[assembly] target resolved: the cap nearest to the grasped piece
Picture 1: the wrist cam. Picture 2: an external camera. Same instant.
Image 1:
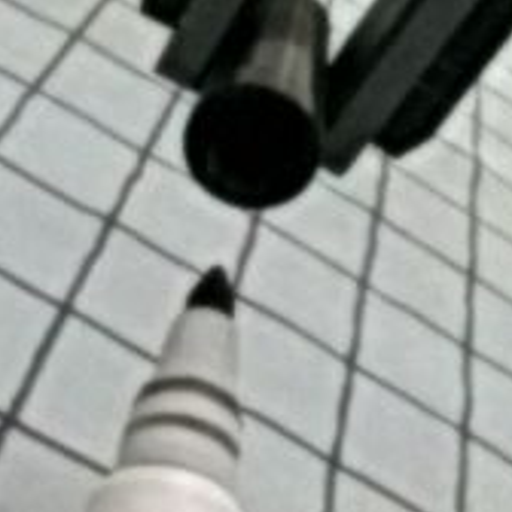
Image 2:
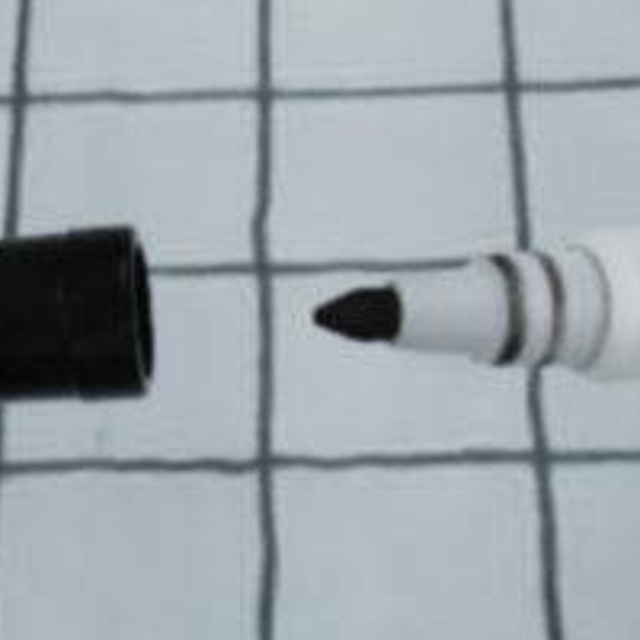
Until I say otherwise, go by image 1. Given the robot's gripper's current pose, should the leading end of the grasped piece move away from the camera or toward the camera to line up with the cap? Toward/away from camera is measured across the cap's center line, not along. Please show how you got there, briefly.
Image 1: leading end at (218, 268), cap at (251, 150)
Image 2: leading end at (315, 316), cap at (143, 311)
Let g be the gap along the axis, d the offset away from image 1's camera, and s the offset to the right in image 1
s ≈ -0.2 mm
In image 1 it looks 13.3 mm out along the axis: 0.42 g + 0.91 d = 13.3
In image 2 it looks 16.4 mm out along the axis: 0.99 g + 0.11 d + 0.02 s = 16.4
Solving: g = 15.8 mm, d = 7.3 mm
So: toward
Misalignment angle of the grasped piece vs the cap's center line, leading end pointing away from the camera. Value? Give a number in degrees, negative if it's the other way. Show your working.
Leading end at (218, 268)
20 mm back along its center line: (186, 422)
If it were straight, that would be at (192, 368)
The difference has a component of 62.2 px away from the camera
At about 8.3 px/mm, that's 62.2 / 8.3 = 7.5 mm
Its back end leans asin(7.5 / 20) = 22° that way, so its leading end points toward the camera
So: -22
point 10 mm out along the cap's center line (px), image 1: (241, 187)
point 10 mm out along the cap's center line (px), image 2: (251, 304)
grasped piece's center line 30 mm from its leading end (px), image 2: (583, 307)
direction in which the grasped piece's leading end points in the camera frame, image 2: [-0.93, 0.05, -0.36]
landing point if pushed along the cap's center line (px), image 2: (153, 327)
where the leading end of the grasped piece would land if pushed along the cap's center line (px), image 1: (235, 204)
